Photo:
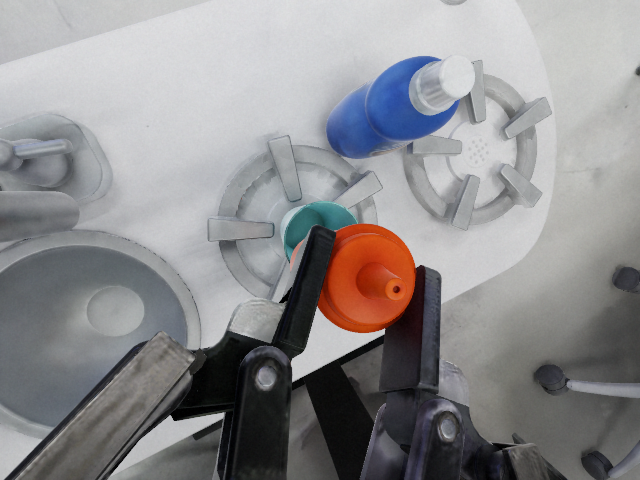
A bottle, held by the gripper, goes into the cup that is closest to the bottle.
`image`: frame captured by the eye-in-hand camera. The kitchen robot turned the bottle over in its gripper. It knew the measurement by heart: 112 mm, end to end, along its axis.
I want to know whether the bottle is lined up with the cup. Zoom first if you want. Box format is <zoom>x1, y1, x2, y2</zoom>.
<zoom>180, 110, 480, 410</zoom>
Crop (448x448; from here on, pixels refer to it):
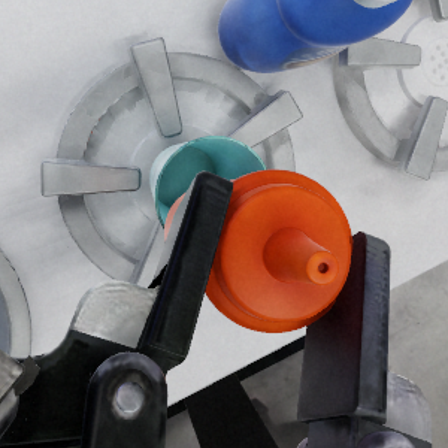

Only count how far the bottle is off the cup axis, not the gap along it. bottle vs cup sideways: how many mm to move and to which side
5 mm, right

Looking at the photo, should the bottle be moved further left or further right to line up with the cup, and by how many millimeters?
Further right, 5 mm

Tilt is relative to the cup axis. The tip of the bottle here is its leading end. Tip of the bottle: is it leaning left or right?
Right.

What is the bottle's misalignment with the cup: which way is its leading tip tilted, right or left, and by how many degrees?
Right, 4 degrees

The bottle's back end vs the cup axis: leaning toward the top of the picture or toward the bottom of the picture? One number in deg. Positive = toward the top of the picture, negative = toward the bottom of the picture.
+9

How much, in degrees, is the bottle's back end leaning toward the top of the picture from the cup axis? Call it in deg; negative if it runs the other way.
+9

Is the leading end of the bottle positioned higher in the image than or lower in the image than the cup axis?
lower
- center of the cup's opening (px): x=215, y=196
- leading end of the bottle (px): x=209, y=231
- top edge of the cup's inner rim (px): x=215, y=138
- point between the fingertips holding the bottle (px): x=278, y=221
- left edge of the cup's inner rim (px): x=157, y=198
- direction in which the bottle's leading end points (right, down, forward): [-0.17, 0.02, 0.99]
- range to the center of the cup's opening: 19.7 cm
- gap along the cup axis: 9 mm
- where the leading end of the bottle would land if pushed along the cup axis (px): x=204, y=226
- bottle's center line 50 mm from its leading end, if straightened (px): x=250, y=267
